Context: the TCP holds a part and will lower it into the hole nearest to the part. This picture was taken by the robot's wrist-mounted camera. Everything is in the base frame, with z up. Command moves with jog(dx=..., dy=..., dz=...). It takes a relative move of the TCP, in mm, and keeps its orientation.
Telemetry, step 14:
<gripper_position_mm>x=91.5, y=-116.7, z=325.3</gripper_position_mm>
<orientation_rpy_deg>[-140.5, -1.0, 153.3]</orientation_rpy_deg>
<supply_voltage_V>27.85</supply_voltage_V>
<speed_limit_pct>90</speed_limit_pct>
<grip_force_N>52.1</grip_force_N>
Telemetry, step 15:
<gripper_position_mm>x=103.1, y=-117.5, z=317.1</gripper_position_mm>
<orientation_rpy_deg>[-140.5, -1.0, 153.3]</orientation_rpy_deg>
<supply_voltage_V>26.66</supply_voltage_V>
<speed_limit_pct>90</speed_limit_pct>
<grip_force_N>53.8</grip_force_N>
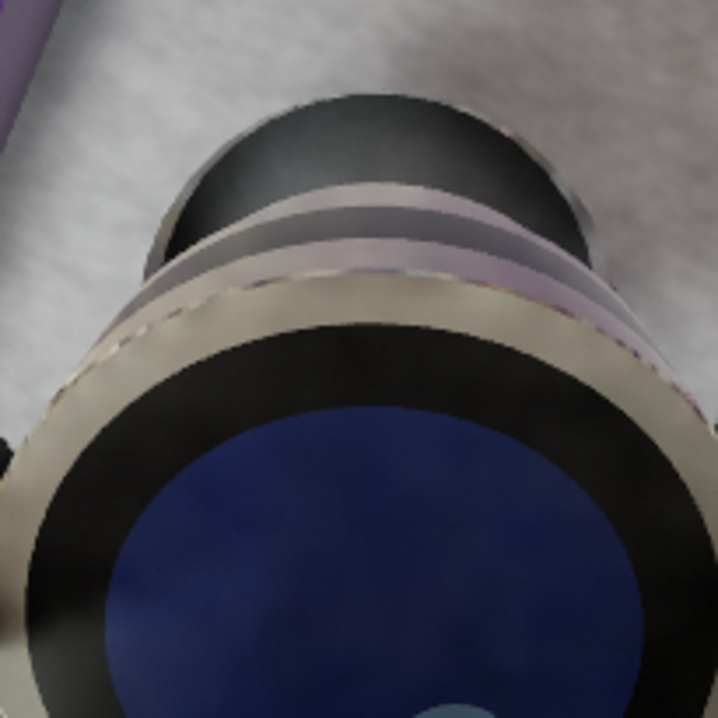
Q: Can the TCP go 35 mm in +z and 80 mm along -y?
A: jog(dx=0.0, dy=-80.0, dz=35.0)
